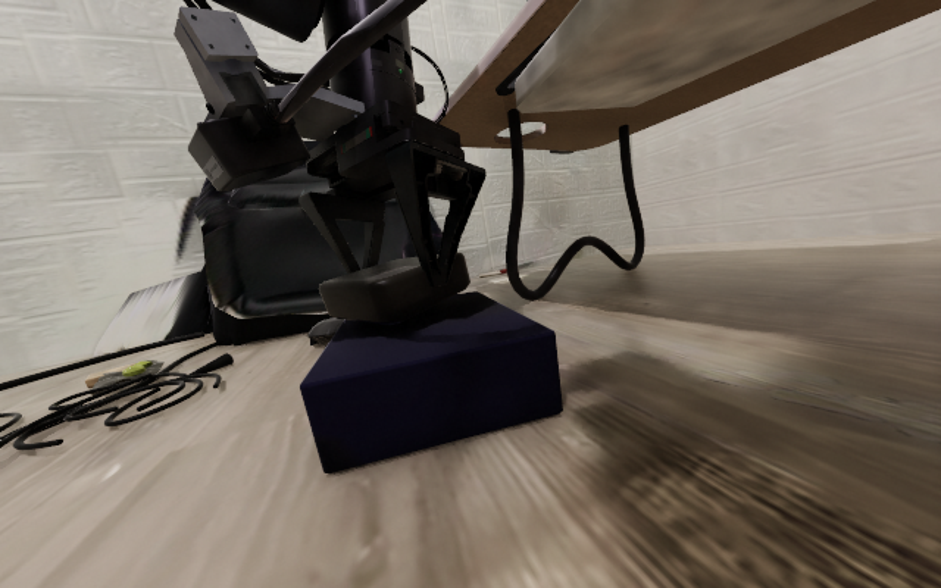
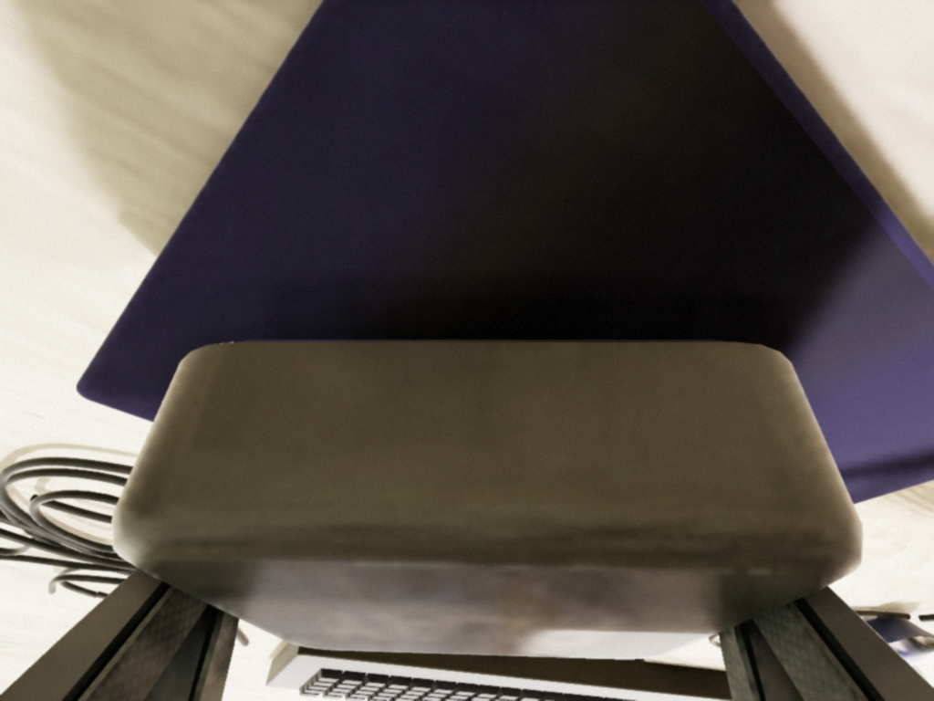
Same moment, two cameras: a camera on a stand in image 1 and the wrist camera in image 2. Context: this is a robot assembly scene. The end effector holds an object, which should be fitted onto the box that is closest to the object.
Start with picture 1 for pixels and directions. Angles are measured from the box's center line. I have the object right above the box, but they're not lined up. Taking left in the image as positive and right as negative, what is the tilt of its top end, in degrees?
4°

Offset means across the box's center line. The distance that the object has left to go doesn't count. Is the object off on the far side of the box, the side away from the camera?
Yes

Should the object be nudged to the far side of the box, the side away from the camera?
No

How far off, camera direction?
14.9 mm too far from the camera.

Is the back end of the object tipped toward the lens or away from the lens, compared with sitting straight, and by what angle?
Toward the lens, 4°

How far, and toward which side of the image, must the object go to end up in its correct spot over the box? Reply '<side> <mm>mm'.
right 9.6mm
